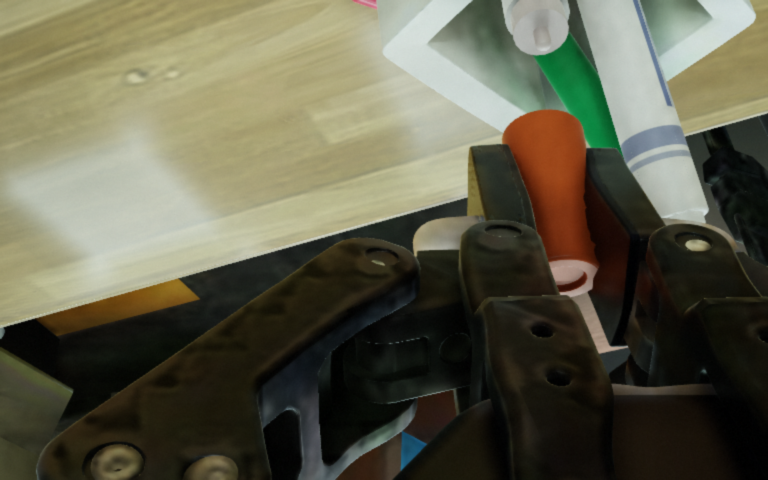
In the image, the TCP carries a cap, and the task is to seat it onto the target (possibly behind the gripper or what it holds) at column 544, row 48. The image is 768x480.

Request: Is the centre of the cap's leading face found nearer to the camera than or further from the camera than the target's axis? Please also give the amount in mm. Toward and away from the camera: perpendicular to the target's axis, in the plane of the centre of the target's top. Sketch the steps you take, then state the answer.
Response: Leading end at [542, 135], target at [544, 48]
Gap along the axis ≈ 25.6 mm
Pushed straight on, it lands at [521, 45]
Its miss has a component of 8.7 px nearer to the camera
Scale that way ≈ 3.37 px/mm
Offset = 8.7 / 3.37 = 2.6 mm
=> nearer, 2.6 mm
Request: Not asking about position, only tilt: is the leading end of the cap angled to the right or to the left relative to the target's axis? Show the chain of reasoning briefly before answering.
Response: Leading end at [542, 135]
30 mm back along its center line: [559, 265]
If it were straight, that would be at [571, 263]
The difference has a component of 11.9 px to the left
At about 5.74 px/mm, that's 11.9 / 5.74 = 2.1 mm
Its back end leans asin(2.1 / 30) = 4° that way, so its leading end points to the right
=> right
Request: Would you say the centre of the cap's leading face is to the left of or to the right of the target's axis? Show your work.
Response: Leading end at [542, 135], target at [544, 48]
Gap along the axis ≈ 25.6 mm
Pushed straight on, it lands at [521, 45]
Its miss has a component of 21.7 px to the left
Scale that way ≈ 4.79 px/mm
Offset = 21.7 / 4.79 = 4.5 mm
=> left
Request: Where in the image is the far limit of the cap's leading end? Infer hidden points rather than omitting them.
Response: [548, 159]
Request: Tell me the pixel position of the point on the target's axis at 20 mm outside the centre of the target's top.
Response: [561, 117]
